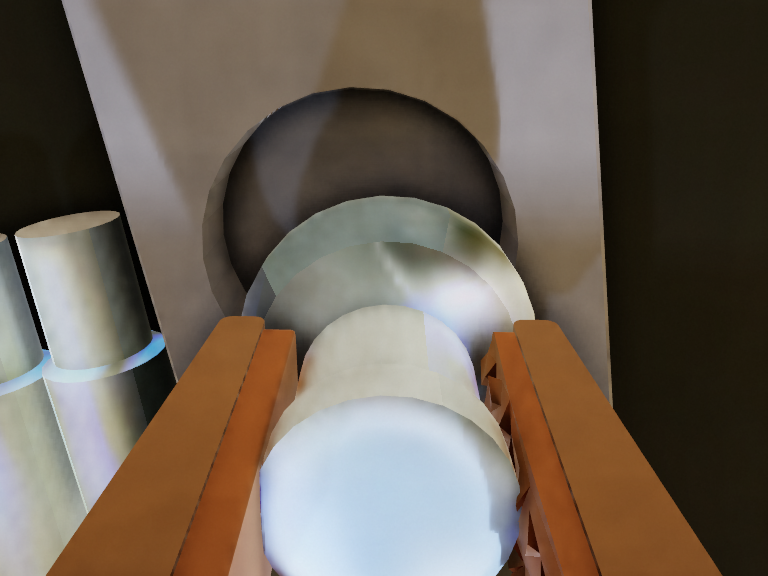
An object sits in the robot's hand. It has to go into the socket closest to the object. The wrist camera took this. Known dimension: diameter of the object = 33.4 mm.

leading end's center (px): [387, 336]
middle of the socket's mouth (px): [360, 251]
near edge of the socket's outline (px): [364, 87]
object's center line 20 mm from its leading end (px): [387, 423]
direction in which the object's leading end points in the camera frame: [0.01, -0.32, 0.95]
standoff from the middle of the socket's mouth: 1 mm
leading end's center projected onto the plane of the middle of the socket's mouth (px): [387, 333]
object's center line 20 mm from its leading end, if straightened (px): [389, 426]

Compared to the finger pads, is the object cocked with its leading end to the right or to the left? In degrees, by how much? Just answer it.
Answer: 0°

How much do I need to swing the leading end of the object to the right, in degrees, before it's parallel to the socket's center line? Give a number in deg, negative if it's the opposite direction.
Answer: -1

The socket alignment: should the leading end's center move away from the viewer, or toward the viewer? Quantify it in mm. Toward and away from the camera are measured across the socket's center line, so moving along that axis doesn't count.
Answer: 10 mm toward

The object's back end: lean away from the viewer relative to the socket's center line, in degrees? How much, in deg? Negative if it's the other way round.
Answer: -1

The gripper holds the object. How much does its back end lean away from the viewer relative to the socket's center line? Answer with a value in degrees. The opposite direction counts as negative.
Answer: -1
